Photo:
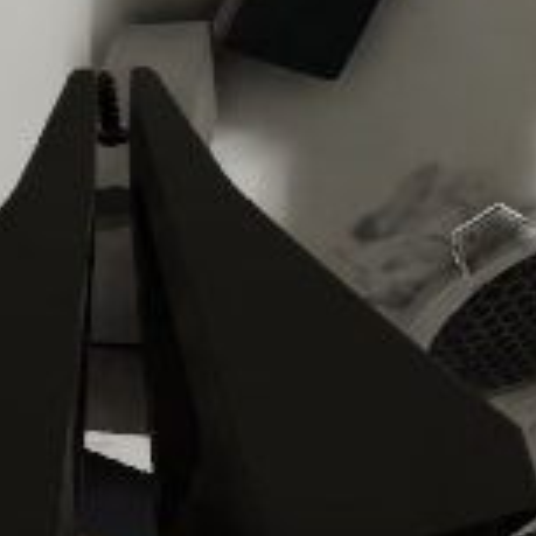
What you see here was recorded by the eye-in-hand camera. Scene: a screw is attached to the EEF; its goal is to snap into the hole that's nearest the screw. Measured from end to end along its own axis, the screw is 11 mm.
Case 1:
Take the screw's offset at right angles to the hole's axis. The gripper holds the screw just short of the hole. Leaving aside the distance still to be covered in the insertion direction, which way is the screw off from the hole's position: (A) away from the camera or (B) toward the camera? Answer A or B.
B
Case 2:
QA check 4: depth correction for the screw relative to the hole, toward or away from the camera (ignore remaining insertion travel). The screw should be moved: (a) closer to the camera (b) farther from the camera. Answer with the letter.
b
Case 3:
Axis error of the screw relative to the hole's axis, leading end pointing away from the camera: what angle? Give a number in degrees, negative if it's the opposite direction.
-20
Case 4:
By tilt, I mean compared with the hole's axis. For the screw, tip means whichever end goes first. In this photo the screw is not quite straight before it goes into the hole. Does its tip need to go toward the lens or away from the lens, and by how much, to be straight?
Away from the lens, 20°
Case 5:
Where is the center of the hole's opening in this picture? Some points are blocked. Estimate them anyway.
(106, 207)
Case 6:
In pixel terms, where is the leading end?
(113, 143)
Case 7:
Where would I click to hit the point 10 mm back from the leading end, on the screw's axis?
(104, 79)
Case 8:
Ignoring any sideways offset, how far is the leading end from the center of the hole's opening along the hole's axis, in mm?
19 mm
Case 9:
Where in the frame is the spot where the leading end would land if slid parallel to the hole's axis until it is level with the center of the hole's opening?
(128, 233)
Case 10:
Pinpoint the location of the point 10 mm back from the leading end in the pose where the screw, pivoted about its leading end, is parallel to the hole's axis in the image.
(105, 88)
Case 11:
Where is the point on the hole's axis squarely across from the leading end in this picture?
(91, 119)
